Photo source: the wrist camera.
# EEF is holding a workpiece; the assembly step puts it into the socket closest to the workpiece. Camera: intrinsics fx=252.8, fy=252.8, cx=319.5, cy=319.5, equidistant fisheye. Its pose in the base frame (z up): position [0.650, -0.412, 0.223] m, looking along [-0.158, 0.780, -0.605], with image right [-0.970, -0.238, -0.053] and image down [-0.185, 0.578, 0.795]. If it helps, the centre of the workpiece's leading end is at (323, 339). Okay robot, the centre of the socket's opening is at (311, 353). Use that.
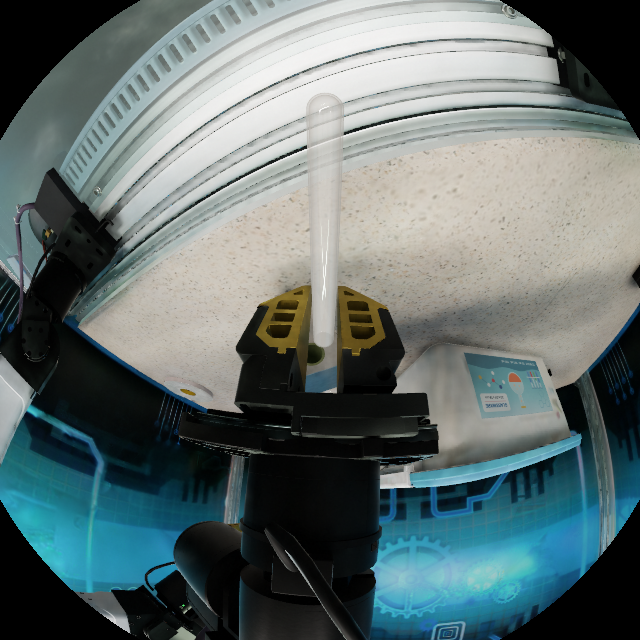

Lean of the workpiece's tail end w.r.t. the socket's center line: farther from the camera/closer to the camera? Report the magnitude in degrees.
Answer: farther, 3°
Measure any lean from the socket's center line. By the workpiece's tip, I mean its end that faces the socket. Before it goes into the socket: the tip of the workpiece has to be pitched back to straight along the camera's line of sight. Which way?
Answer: Away from the lens
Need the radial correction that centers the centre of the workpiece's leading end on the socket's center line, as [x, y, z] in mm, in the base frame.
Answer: [9.2, 2.3, 0.4]
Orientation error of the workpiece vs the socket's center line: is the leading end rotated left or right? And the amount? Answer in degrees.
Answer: 0°
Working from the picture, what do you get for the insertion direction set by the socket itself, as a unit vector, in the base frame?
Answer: [-0.24, 0.97, 0.00]
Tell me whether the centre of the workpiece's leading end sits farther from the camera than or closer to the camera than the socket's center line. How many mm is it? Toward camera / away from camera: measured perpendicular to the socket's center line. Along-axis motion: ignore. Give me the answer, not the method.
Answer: 0 mm
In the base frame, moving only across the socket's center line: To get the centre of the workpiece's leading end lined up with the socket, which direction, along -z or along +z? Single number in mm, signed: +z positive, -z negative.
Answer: 0
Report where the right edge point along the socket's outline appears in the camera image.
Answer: (322, 353)
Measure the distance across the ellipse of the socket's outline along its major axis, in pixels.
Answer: 22 px
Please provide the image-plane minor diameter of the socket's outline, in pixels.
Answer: 19 px
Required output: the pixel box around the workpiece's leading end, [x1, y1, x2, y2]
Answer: [313, 331, 333, 347]
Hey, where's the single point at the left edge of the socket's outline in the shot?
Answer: (300, 354)
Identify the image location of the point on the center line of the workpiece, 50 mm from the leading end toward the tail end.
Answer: (324, 288)
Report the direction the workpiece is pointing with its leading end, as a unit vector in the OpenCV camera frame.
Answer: [0.00, 0.65, 0.76]
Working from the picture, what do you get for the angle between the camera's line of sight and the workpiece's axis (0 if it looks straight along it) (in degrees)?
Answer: 36°
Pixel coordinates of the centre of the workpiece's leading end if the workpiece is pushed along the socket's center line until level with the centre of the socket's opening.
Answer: (323, 354)
